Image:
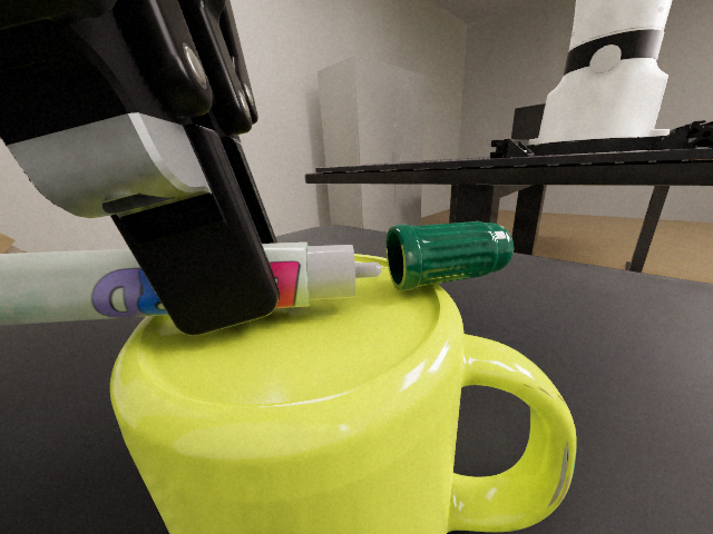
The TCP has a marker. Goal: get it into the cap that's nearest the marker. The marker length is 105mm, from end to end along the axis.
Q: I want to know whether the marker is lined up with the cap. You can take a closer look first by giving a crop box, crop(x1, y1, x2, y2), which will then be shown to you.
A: crop(220, 110, 470, 360)
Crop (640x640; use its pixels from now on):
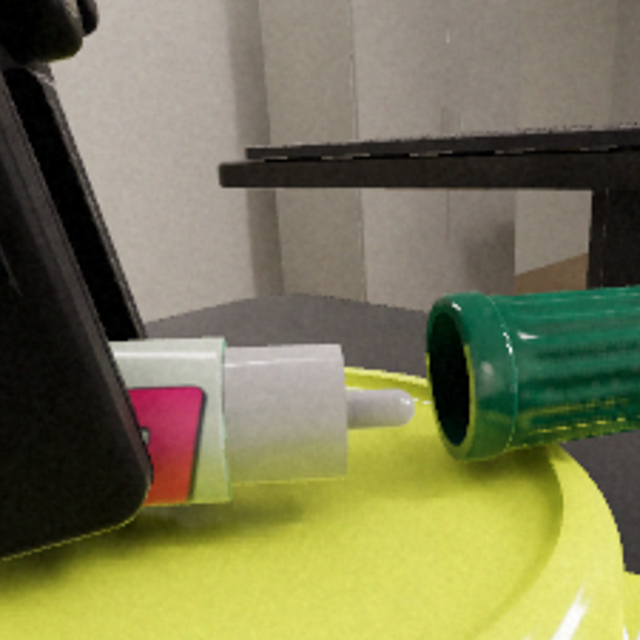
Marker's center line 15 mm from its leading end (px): (266, 415)
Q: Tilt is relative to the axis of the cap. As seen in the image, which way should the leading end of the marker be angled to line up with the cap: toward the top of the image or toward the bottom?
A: top
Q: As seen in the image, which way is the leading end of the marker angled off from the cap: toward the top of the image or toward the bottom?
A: bottom
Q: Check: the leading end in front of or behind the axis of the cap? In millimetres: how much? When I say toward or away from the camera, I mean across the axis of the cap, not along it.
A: 6 mm in front
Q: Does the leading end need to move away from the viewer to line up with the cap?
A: Yes
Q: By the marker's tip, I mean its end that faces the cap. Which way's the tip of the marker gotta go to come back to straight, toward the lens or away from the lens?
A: Away
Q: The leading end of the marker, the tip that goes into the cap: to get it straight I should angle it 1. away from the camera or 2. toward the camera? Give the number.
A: 1
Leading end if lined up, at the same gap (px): (400, 384)
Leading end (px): (415, 407)
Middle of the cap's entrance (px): (447, 379)
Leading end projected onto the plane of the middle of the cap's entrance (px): (466, 401)
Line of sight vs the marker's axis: 79°
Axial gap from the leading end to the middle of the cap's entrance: 5 mm
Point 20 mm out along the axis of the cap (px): (267, 399)
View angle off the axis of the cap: 74°
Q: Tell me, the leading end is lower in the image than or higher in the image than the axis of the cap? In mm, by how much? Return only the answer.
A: 3 mm lower
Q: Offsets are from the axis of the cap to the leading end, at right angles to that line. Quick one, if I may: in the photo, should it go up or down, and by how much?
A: Up, 3 mm
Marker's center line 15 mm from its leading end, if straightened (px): (267, 425)
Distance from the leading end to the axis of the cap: 6 mm
